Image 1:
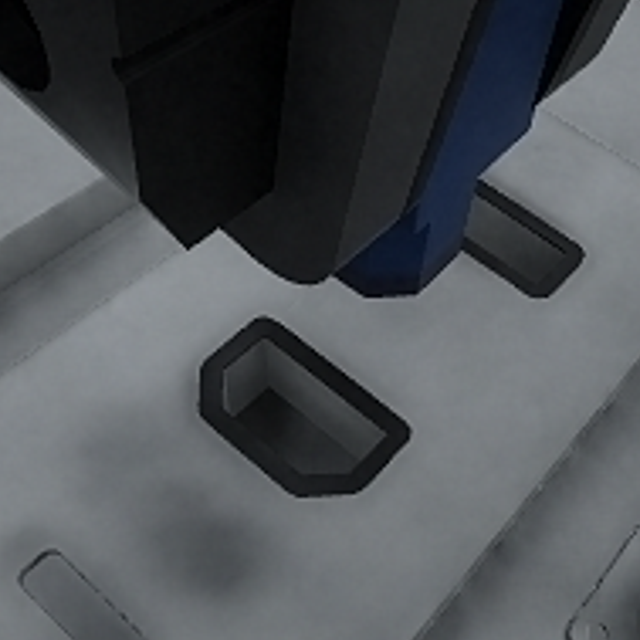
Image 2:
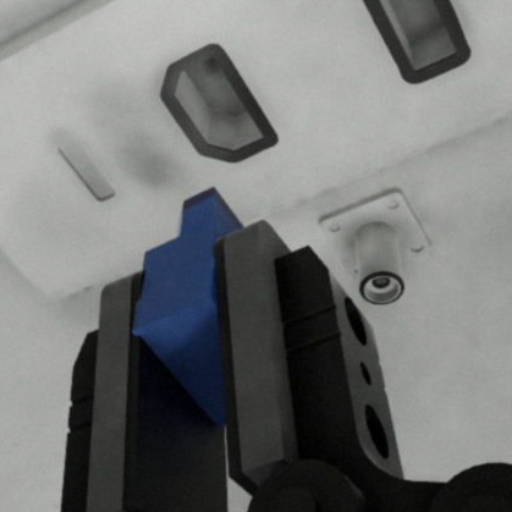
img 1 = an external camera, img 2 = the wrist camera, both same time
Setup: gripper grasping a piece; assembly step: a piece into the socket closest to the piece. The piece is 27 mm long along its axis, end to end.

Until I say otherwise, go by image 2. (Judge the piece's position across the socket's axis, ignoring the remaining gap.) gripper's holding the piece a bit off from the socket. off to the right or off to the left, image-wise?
to the right
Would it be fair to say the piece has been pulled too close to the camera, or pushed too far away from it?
pushed
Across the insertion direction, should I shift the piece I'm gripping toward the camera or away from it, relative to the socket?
I should shift it toward the camera.
